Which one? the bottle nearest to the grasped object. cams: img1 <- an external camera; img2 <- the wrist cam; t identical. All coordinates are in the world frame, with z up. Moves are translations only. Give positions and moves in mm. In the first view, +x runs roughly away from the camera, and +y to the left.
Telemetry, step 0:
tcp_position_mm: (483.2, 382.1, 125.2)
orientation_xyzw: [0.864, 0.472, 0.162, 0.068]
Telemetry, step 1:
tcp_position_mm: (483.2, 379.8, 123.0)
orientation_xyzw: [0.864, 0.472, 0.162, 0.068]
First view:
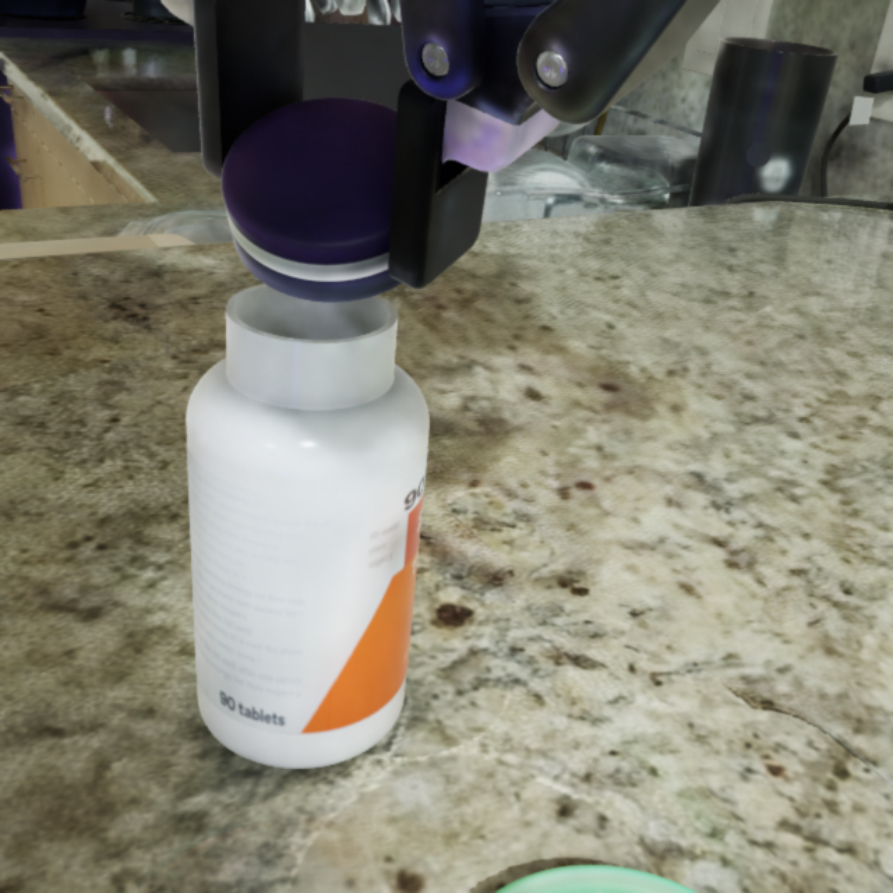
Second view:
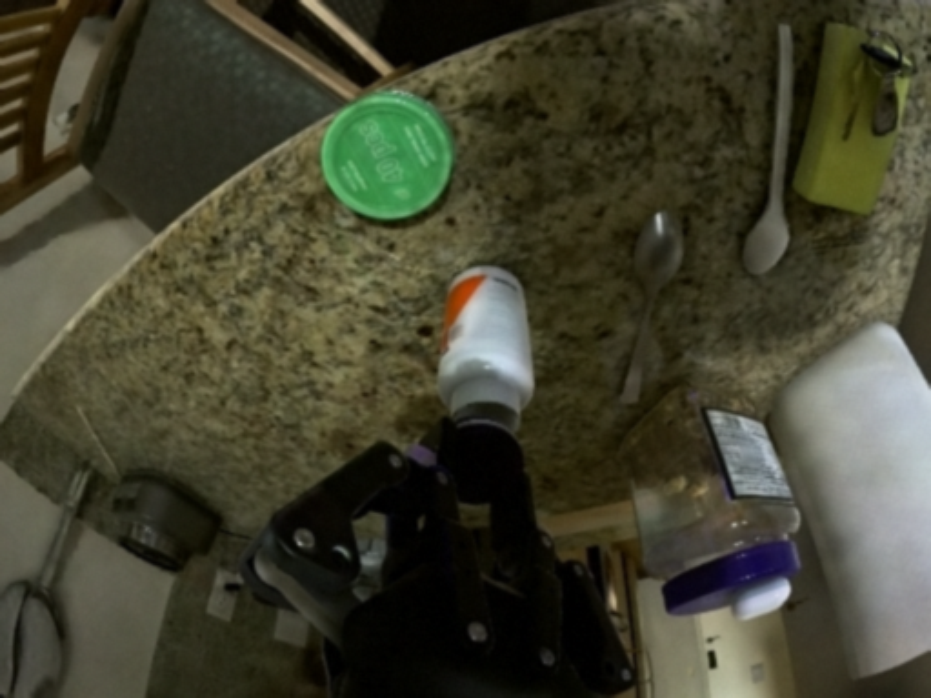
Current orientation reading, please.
[0.864, 0.472, 0.162, 0.068]
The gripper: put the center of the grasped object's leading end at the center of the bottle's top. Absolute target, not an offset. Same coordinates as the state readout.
(482.6, 384.1, 105.3)
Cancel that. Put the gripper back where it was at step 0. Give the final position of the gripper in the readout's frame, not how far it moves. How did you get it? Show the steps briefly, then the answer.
Now at (483.2, 379.8, 123.0)
Move by (0.0, 2.3, 2.2)
x: 483.2 + 0.0 = 483.2
y: 379.8 + 2.3 = 382.1
z: 123.0 + 2.2 = 125.2
Answer: (483.2, 382.1, 125.2)
